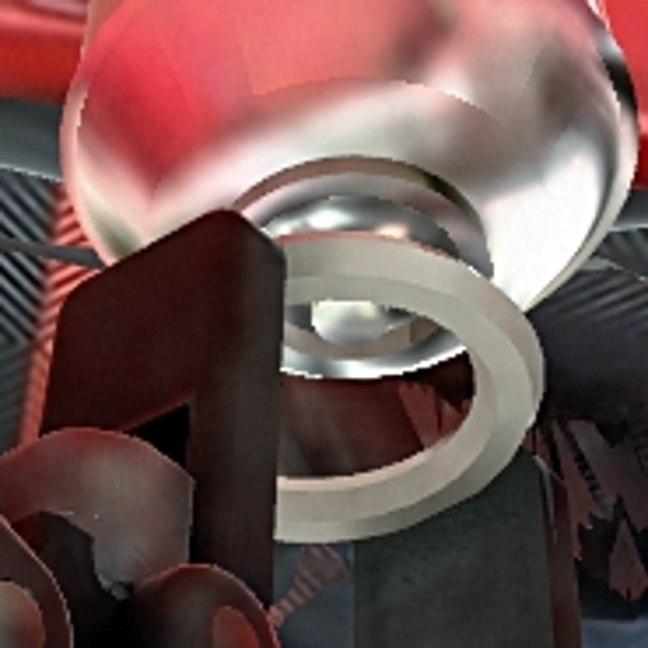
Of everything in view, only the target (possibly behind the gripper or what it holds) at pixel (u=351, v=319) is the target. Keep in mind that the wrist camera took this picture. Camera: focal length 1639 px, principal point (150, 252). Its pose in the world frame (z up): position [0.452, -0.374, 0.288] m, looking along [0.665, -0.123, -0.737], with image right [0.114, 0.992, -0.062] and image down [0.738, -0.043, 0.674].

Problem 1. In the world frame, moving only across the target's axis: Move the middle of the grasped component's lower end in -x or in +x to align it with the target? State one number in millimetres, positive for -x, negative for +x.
-5.6
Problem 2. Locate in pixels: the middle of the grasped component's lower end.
(321, 375)
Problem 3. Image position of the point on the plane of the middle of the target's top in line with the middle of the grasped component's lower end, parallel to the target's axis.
(319, 281)
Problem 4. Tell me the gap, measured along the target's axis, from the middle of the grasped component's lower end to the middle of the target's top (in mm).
13.2
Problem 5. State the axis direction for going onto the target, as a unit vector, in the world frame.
[0.00, 0.00, -1.00]
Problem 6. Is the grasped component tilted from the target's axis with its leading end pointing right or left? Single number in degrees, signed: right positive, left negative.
-3
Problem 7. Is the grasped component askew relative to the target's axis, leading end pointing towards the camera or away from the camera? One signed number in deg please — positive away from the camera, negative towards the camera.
-2
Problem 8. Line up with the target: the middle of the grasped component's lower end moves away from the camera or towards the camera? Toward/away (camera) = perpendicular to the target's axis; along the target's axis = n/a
Away
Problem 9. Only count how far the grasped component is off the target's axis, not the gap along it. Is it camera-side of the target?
Yes.
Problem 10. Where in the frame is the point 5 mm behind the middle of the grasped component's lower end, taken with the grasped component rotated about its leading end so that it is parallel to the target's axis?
(322, 414)
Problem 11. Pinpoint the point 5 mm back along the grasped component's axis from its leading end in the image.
(325, 415)
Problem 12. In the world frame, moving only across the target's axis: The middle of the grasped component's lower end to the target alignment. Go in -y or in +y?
+y
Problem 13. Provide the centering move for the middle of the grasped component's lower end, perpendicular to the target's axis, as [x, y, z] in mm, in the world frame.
[5.6, 3.1, 0.0]
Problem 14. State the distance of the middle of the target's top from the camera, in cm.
17.2 cm
